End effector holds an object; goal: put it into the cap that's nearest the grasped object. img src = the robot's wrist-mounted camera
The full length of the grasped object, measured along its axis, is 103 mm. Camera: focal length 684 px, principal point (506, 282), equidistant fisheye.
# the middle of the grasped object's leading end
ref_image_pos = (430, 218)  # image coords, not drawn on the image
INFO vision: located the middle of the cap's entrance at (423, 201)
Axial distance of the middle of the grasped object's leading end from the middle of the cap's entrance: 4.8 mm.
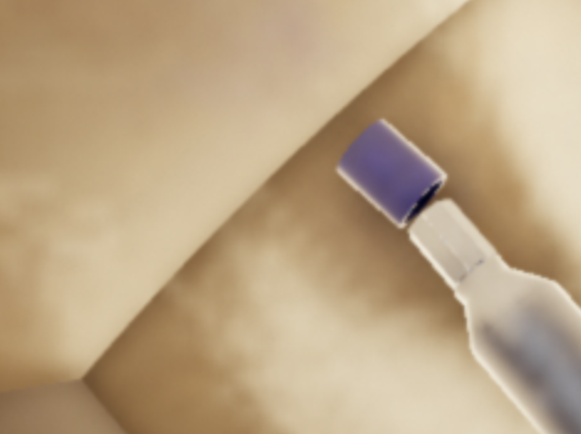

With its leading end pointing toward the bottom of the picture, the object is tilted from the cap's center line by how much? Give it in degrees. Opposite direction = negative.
-7
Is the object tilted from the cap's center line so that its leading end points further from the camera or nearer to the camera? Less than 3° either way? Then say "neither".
Further
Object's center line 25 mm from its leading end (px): (495, 293)
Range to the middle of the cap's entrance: 17.5 cm
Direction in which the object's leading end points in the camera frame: [-0.64, -0.73, 0.22]
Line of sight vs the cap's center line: 83°
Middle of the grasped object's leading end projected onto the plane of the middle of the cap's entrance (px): (415, 205)
